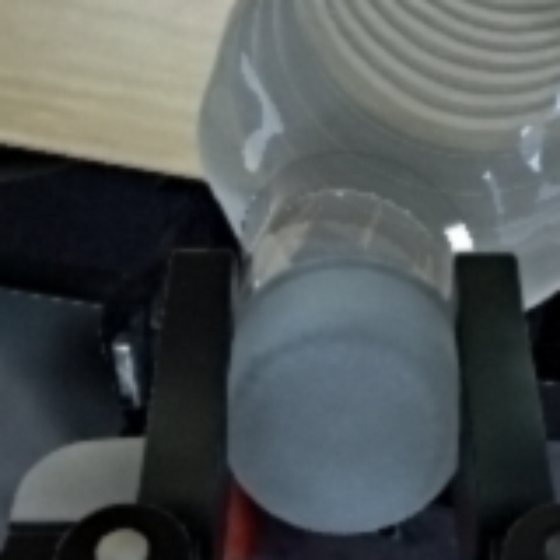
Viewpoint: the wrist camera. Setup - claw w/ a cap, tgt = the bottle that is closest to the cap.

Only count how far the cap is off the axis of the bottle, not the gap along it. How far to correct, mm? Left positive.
3.5 mm
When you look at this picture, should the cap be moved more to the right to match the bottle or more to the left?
left
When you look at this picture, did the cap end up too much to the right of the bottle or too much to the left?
right
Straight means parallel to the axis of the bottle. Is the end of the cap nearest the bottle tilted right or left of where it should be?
left
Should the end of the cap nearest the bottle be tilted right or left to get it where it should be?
right
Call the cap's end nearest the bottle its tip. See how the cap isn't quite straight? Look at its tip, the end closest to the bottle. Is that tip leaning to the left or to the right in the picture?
Left
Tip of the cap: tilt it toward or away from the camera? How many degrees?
Toward, 13°
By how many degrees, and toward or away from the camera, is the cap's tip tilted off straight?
13 degrees, away from the camera.
